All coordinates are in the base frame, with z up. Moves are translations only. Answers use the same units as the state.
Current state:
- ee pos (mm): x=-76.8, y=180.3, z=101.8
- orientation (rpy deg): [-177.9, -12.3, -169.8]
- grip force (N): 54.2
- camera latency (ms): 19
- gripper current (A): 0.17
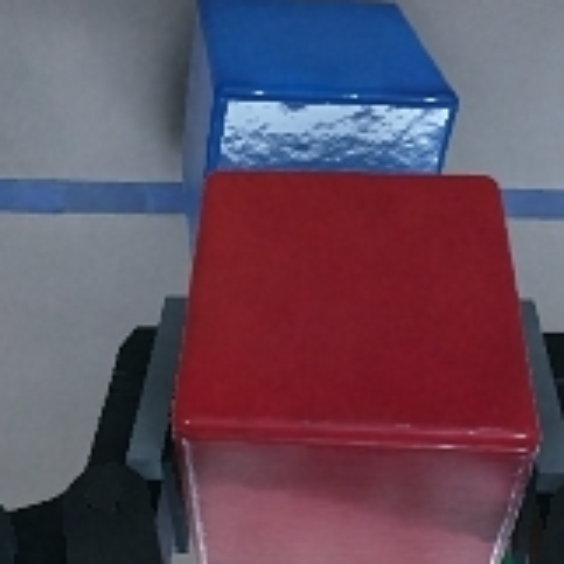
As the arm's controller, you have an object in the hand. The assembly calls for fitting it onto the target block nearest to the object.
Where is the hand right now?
x=-76.8, y=180.3, z=101.8
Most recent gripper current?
0.17 A
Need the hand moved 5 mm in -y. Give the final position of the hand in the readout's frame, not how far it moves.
x=-76.8, y=175.3, z=101.8
